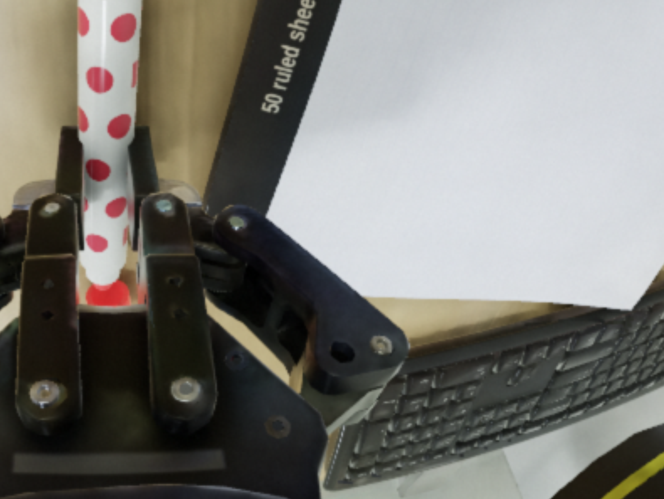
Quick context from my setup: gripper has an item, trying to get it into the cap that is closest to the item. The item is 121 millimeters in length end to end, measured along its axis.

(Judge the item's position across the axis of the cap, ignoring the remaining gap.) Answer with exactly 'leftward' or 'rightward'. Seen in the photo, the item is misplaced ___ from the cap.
leftward
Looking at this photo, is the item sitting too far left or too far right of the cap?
It's sitting too far left.
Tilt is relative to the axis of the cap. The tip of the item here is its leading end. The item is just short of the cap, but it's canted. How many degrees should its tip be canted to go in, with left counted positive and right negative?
-8.7°
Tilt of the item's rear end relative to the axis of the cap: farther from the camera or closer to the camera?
Closer
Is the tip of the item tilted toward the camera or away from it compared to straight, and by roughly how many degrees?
Away from the camera, 1.6°
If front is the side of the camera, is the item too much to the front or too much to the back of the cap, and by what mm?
Too much to the front, 2.7 mm.
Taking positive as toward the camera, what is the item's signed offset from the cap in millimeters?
+2.7 mm
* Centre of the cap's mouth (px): [107, 294]
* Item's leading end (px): [102, 286]
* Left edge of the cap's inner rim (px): [90, 298]
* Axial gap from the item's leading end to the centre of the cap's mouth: 8.4 mm
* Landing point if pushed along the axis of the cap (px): [105, 300]
